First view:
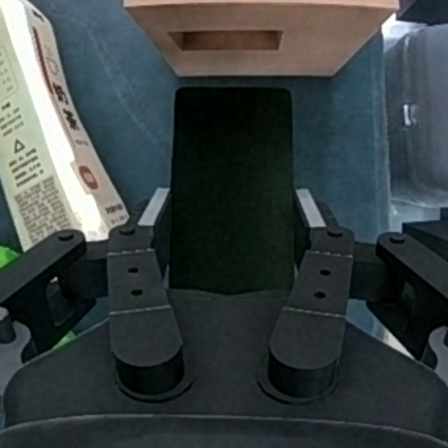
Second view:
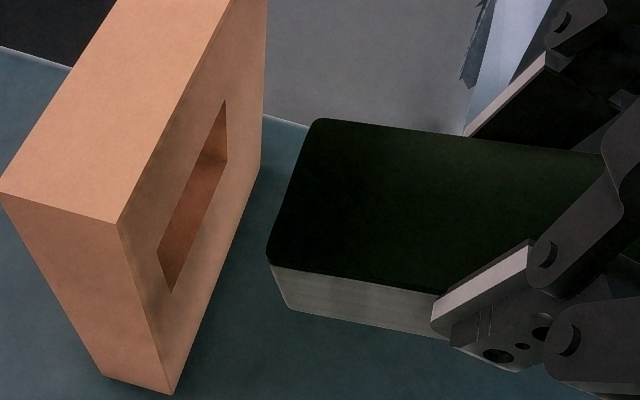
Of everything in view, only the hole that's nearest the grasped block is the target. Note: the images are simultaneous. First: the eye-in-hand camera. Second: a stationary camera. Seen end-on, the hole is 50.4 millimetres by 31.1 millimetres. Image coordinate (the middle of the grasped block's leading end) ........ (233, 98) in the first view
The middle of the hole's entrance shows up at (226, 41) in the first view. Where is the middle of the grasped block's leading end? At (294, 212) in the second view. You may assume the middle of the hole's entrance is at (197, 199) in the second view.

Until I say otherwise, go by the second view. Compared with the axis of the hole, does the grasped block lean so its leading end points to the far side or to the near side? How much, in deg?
10 degrees to the far side

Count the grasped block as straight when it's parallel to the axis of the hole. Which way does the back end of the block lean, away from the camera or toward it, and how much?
Toward the camera, 10 degrees.

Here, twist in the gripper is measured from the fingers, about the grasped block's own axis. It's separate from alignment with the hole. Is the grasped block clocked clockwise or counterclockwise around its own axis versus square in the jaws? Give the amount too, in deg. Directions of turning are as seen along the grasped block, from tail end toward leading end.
2 degrees clockwise

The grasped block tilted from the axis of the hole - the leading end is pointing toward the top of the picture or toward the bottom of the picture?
down

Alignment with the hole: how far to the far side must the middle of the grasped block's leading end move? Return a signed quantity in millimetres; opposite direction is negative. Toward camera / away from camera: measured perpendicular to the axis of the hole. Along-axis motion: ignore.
-0.1

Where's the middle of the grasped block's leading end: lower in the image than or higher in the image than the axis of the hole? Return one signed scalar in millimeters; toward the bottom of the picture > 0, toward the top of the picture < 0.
-3.7

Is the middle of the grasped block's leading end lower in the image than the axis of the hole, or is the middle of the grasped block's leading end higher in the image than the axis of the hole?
higher

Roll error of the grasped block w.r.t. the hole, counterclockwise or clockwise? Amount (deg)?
3 degrees clockwise

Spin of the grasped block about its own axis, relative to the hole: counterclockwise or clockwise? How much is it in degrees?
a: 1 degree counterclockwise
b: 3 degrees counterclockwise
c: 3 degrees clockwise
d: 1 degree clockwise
c
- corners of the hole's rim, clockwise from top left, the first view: (166, 31), (284, 30), (278, 50), (178, 51)
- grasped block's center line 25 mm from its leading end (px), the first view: (232, 153)
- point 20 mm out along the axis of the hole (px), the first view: (226, 83)
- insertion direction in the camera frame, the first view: [0.00, -1.00, 0.06]
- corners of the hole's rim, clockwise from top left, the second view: (225, 97), (227, 161), (168, 301), (156, 248)
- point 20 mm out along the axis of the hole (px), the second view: (265, 218)
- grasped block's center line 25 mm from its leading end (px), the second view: (383, 227)
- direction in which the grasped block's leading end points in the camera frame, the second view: [-0.96, -0.15, 0.22]
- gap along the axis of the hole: 27.3 mm
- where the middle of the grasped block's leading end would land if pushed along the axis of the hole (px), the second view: (200, 186)
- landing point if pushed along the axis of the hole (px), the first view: (233, 39)
